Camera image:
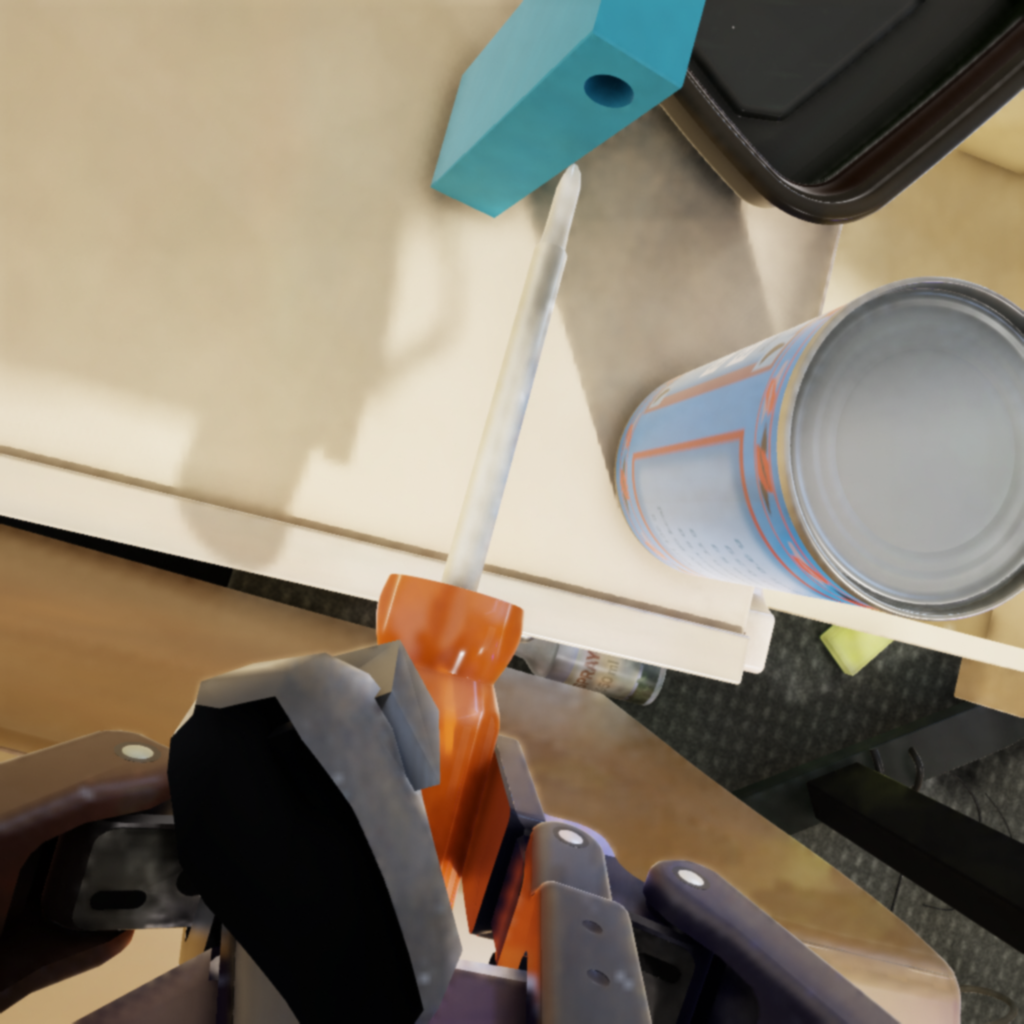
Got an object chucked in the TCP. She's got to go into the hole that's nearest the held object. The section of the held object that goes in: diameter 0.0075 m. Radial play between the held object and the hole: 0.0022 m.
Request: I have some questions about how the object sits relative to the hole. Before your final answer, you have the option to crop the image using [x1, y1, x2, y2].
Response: [430, 0, 770, 340]
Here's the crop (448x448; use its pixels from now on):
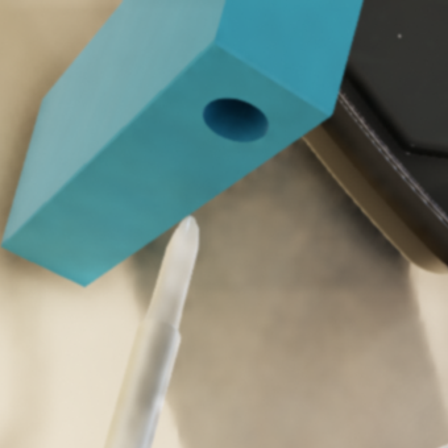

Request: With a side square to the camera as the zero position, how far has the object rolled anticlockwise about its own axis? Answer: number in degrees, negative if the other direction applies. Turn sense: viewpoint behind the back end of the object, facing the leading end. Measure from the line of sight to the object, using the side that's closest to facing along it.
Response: -11

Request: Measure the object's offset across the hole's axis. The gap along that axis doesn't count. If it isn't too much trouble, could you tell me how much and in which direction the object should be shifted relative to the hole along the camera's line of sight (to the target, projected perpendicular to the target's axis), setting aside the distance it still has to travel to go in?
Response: 3.2 mm away from the camera

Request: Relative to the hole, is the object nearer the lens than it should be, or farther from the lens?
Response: Nearer

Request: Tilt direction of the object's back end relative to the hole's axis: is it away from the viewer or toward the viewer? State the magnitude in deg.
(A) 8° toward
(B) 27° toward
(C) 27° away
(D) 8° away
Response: A

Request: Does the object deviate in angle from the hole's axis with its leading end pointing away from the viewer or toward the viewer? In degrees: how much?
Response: 8° away

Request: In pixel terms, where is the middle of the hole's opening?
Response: x=235, y=120

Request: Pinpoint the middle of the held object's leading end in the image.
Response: x=190, y=217

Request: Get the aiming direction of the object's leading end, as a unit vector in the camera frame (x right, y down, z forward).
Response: [0.25, -0.95, 0.20]

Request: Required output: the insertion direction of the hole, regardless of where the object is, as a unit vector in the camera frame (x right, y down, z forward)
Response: [0.26, -0.96, 0.06]

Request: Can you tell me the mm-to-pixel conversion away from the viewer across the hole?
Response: 3.5

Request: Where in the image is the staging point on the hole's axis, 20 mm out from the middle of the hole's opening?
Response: x=206, y=227

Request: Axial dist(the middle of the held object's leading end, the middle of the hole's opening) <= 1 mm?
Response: no

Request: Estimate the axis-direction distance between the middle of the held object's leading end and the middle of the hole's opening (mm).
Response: 20.7

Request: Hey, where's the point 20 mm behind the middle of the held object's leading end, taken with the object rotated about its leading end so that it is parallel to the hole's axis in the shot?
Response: x=160, y=328

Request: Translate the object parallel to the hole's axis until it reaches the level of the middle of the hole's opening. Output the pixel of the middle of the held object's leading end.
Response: x=221, y=104

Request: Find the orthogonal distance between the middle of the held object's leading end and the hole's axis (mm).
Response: 4.4
